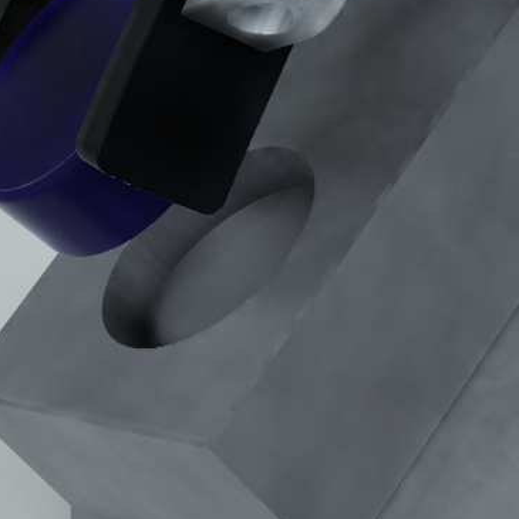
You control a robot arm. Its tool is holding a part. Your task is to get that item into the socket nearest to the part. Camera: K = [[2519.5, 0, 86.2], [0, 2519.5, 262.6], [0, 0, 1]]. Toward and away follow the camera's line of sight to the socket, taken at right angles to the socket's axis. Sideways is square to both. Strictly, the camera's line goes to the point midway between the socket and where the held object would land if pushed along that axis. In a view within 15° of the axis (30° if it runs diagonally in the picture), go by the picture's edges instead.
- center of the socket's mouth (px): [206, 246]
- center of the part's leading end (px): [137, 139]
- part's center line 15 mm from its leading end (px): [62, 83]
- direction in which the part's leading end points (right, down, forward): [0.72, 0.51, 0.48]
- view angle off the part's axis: 62 degrees
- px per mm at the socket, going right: 6.3
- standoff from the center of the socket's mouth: 33.2 mm
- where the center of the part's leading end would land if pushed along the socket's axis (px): [273, 286]
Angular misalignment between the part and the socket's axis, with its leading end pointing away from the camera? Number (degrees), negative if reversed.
3
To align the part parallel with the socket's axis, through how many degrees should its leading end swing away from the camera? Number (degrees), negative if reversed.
-3
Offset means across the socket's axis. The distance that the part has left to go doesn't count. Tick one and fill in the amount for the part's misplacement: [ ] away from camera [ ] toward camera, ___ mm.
Toward camera, 23.9 mm
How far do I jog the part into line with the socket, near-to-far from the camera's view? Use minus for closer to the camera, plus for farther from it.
+23.9 mm
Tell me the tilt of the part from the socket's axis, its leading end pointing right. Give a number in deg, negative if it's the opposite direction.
9
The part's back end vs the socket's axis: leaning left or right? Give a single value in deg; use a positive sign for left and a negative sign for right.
9
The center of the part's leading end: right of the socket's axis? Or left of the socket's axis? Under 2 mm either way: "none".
right
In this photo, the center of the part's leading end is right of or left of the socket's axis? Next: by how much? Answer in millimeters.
right, 3.5 mm
